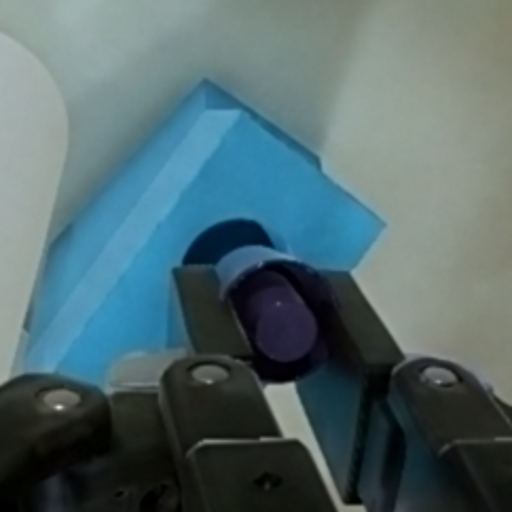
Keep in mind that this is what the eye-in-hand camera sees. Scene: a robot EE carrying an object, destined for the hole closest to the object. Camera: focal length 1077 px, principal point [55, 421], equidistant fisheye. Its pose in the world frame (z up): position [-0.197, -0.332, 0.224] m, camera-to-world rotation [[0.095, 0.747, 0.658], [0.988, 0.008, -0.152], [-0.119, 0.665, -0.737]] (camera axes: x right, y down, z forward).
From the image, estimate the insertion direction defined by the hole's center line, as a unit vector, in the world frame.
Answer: [0.42, -0.18, -0.89]
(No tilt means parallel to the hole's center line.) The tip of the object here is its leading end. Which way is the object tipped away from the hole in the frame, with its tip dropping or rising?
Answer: rising
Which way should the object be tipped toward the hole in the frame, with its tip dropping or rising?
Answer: dropping
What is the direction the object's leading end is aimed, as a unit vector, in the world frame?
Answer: [0.39, -0.14, -0.91]
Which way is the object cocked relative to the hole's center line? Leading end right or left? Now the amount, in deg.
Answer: Right, 2 degrees
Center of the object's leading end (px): [252, 291]
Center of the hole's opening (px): [239, 279]
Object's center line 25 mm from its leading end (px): [282, 326]
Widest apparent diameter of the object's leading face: 94 px
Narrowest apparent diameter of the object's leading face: 90 px
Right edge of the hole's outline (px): [298, 280]
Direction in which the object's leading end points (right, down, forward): [0.01, -0.32, 0.95]
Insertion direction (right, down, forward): [-0.03, -0.28, 0.96]
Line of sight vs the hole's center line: 14 degrees
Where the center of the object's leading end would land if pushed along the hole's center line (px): [238, 280]
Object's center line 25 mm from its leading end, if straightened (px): [288, 319]
